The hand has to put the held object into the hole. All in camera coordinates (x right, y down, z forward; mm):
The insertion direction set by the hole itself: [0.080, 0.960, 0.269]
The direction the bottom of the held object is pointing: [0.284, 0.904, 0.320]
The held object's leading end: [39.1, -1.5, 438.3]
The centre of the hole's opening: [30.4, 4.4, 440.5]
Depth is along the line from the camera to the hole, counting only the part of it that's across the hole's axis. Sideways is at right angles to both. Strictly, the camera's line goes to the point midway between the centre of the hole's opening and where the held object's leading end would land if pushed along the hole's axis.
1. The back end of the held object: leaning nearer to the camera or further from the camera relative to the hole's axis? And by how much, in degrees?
nearer, 4°

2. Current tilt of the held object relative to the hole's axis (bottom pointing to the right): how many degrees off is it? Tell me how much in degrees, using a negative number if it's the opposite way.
12

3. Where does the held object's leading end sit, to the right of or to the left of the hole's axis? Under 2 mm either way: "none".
right
